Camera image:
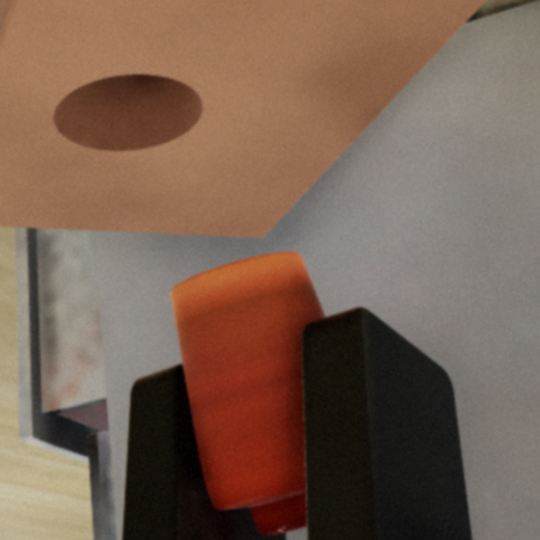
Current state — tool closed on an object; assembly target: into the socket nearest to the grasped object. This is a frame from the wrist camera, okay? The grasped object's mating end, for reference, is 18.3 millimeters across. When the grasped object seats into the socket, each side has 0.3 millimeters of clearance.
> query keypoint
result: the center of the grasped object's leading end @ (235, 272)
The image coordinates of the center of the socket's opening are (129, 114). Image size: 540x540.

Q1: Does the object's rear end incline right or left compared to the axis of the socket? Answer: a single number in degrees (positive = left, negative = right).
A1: -8
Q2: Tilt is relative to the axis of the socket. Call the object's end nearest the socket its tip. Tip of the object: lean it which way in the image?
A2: Right
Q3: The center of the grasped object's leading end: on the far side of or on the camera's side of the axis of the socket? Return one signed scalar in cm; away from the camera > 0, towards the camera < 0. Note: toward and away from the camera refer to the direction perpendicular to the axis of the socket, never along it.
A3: -0.28
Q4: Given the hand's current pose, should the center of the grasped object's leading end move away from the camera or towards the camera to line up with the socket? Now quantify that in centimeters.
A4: Away, 0.28 cm
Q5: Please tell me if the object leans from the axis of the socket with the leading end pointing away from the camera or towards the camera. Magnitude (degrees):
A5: Towards, 12°
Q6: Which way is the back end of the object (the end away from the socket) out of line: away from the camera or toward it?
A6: Away from the camera
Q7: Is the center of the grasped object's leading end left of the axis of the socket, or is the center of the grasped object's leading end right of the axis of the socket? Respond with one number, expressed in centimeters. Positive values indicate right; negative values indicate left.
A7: 1.05
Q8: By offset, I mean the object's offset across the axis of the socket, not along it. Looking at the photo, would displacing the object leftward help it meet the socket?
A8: Yes
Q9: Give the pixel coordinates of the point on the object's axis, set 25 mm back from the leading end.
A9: (298, 493)
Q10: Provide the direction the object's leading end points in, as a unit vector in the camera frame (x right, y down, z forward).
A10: [-0.27, -0.92, 0.28]
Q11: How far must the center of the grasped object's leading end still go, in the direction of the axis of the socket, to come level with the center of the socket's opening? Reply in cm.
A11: 2.41 cm
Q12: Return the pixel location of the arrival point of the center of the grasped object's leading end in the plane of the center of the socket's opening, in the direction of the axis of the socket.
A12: (210, 93)
